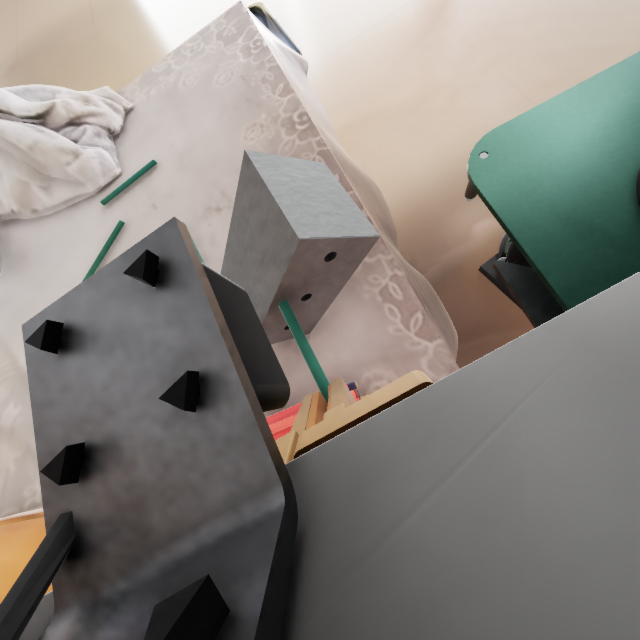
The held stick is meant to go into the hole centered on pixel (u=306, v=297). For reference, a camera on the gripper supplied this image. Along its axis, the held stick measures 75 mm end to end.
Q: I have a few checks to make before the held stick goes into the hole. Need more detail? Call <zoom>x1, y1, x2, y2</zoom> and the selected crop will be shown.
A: <zoom>230, 270, 330, 370</zoom>
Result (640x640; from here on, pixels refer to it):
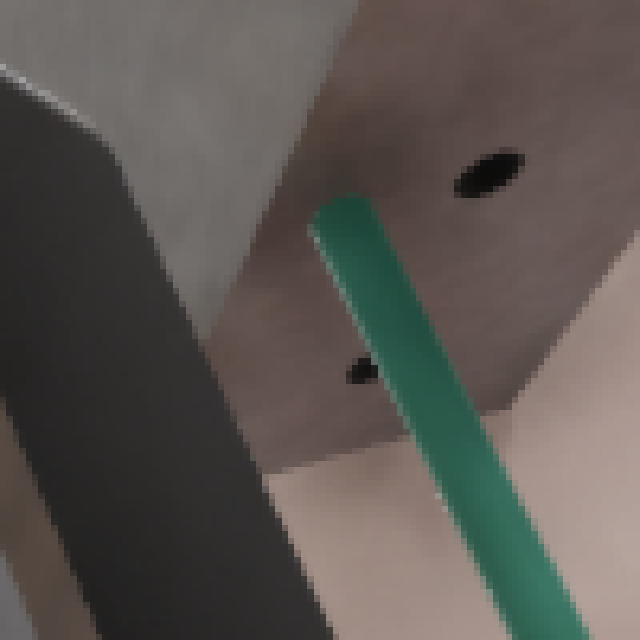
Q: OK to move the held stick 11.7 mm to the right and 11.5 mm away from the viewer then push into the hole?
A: Yes. It's already straight, so go ahead.
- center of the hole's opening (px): [489, 174]
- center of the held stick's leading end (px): [337, 211]
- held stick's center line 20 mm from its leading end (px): [451, 440]
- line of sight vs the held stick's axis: 64 degrees
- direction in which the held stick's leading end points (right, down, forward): [-0.45, -0.83, 0.33]
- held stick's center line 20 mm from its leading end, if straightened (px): [454, 436]
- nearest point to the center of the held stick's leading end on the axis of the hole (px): [502, 198]
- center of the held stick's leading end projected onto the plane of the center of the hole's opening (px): [324, 186]
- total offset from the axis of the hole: 16.4 mm
